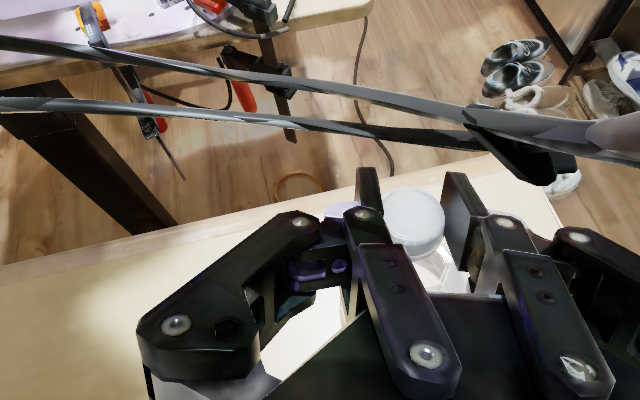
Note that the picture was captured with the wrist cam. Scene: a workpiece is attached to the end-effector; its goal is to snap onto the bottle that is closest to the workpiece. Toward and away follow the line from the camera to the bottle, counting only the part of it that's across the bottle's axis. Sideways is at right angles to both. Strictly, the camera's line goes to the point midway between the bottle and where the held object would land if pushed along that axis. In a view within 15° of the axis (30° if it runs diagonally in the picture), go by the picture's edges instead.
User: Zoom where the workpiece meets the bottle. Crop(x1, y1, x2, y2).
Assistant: crop(310, 140, 500, 330)
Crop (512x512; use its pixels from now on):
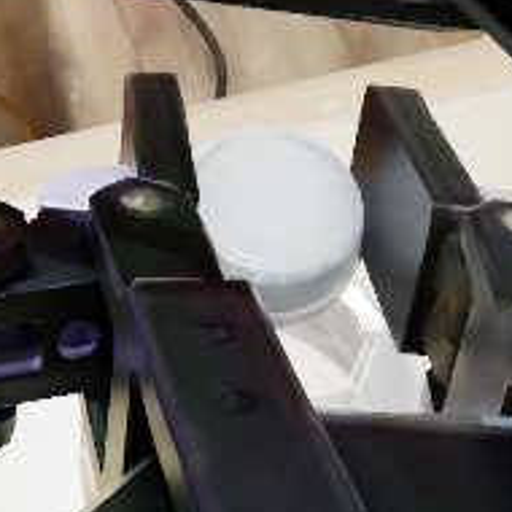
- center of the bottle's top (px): (292, 329)
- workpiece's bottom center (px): (255, 238)
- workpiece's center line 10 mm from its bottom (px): (268, 203)
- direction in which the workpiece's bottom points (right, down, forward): [-0.01, 0.56, 0.83]
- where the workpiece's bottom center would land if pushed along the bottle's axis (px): (252, 249)
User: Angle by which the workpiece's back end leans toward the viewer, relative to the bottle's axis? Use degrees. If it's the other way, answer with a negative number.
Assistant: -8
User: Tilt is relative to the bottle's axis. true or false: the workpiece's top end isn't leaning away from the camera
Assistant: false
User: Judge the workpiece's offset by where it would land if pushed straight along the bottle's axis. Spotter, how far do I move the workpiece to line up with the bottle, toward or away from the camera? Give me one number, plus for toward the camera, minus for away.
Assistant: +10 mm
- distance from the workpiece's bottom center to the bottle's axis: 13 mm
